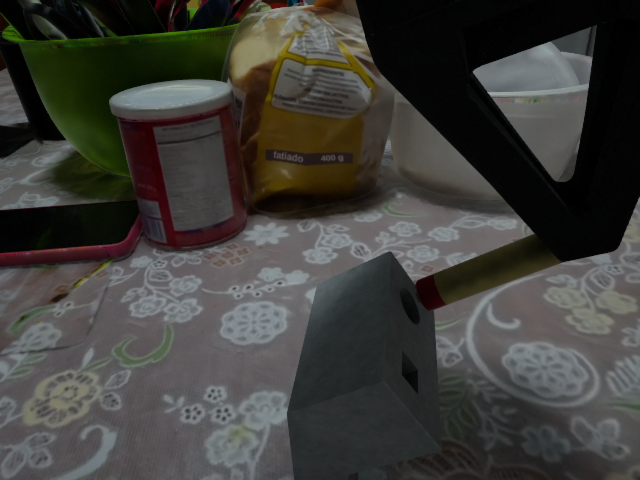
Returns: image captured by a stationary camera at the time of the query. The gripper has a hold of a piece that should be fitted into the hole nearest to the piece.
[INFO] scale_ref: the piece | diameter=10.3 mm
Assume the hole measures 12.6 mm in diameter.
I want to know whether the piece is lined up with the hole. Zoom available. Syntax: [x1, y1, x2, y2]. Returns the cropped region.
[330, 200, 530, 400]
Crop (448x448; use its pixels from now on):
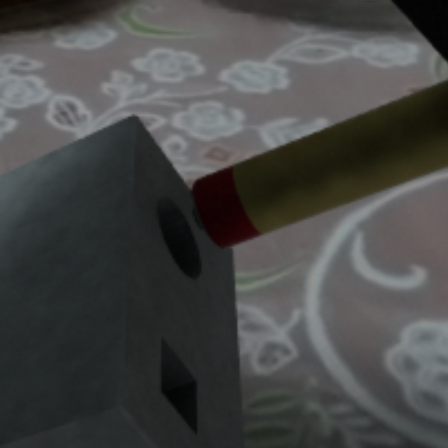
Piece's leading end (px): (198, 218)
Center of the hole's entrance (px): (179, 237)
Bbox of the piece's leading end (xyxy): [182, 187, 213, 250]
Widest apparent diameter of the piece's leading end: 69 px
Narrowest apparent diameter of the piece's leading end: 19 px
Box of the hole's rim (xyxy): [156, 195, 200, 279]
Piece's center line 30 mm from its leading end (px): (409, 137)
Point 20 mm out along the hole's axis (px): (309, 185)
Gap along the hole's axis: 4.7 mm
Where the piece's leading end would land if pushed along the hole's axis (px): (168, 230)
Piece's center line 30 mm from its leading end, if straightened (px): (407, 134)
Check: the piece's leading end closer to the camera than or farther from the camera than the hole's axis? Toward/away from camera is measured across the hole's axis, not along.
Closer
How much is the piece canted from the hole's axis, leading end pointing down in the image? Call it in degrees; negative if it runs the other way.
-1
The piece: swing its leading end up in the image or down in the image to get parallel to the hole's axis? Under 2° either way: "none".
none
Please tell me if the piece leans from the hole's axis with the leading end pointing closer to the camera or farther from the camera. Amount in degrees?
Closer, 1°
